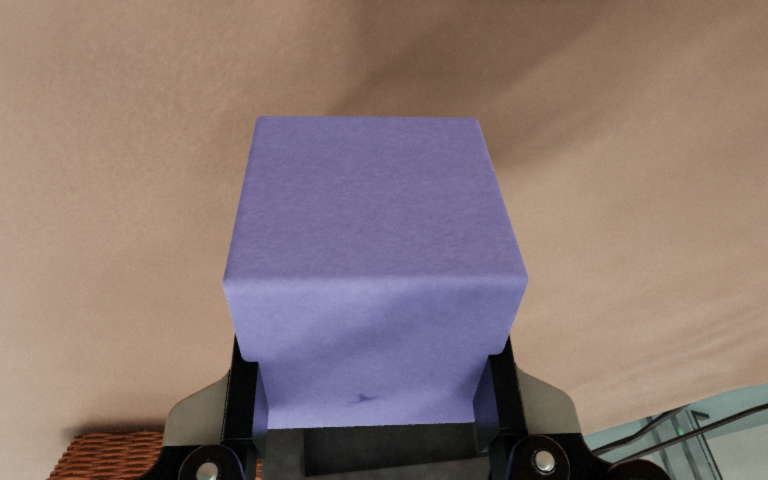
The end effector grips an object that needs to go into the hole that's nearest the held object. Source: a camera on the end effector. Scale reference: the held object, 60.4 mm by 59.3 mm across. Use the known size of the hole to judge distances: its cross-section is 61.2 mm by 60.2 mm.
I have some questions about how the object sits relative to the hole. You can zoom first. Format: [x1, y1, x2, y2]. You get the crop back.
[210, 40, 650, 480]
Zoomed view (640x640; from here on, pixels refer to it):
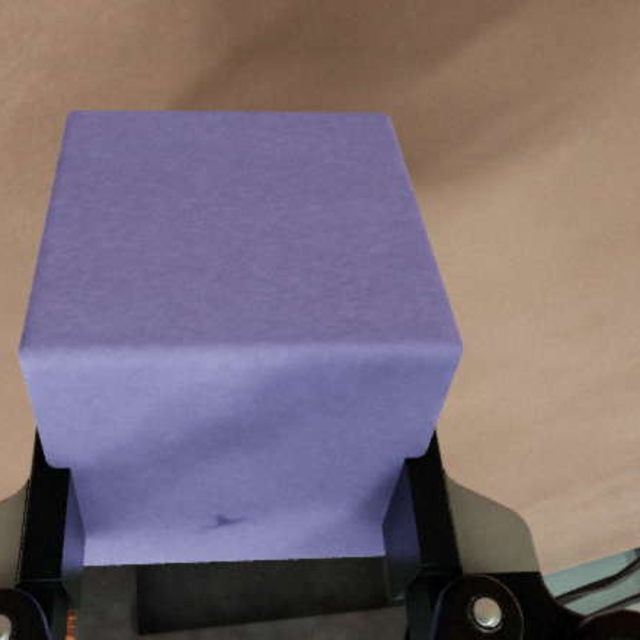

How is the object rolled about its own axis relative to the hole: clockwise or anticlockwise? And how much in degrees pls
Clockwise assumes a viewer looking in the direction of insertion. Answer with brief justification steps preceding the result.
Across its leading end, its midline runs from (87, 435) to (365, 430)
Matched to the hole, that would run from (87, 443) to (364, 422)
So it's rolled about 4° clockwise
Final answer: 4° clockwise

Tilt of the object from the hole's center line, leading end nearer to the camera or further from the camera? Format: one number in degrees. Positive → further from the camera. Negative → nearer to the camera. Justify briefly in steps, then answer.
Leading end at (228, 432)
50 mm back along its center line: (235, 265)
If it were straight, that would be at (232, 307)
The difference has a component of 44.6 px further from the camera
At about 4.96 px/mm, that's 44.6 / 4.96 = 9.0 mm
Its tail end leans asin(9.0 / 50) = 10° that way, so its leading end points nearer to the camera
Final answer: -10

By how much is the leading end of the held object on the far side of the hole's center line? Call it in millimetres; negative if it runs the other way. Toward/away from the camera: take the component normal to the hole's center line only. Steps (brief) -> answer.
Leading end at (228, 432), hole at (256, 487)
Gap along the axis ≈ 24.3 mm
Pushed straight in, it lands at (227, 473)
Its miss has a component of 11.3 px further from the camera
Scale that way ≈ 4.0 px/mm
Offset = 11.3 / 4.0 = 2.8 mm
Final answer: 2.8

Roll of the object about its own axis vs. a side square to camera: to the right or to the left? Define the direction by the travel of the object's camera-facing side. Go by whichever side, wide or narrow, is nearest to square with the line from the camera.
Right

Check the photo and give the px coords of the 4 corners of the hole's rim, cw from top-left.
(125, 385), (358, 367), (408, 605), (130, 636)

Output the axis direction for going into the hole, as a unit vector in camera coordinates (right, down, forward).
[-0.04, 0.56, 0.83]

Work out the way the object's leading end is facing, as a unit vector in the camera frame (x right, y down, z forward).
[-0.04, 0.70, 0.71]

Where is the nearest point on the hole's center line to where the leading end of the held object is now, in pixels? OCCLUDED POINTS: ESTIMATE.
(261, 447)
